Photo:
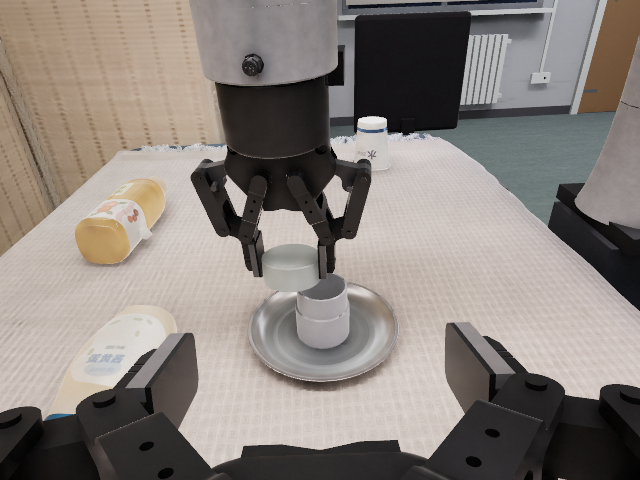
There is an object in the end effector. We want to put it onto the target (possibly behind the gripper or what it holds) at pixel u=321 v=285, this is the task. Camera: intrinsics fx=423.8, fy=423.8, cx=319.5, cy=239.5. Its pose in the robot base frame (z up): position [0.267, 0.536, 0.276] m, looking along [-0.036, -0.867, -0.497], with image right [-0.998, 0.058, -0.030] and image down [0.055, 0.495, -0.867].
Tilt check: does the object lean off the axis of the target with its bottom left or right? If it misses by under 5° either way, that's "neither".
neither

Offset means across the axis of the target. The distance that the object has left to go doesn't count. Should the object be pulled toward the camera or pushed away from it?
pulled

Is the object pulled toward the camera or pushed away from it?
pushed

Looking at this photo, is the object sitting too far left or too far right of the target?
It's sitting too far left.

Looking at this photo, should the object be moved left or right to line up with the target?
It should be moved right.

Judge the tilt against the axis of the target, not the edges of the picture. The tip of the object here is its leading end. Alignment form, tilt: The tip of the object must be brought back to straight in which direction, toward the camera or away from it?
The tip must be brought back 6° away from the camera.

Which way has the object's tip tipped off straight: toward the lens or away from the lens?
Toward the lens, by 6°.

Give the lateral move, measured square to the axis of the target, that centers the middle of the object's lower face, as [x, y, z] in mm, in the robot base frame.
[-25.6, 8.6, 0.0]

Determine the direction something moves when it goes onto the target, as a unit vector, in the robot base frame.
[0.00, 0.00, -1.00]

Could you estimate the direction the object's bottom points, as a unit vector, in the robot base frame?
[0.01, 0.11, -0.99]

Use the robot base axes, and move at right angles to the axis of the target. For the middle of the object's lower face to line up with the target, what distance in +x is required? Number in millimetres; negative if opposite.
-25.6

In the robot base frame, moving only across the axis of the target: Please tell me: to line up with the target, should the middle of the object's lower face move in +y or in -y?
+y
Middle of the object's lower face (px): [292, 277]
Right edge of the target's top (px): [347, 283]
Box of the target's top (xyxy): [296, 271, 346, 300]
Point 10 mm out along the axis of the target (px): [321, 276]
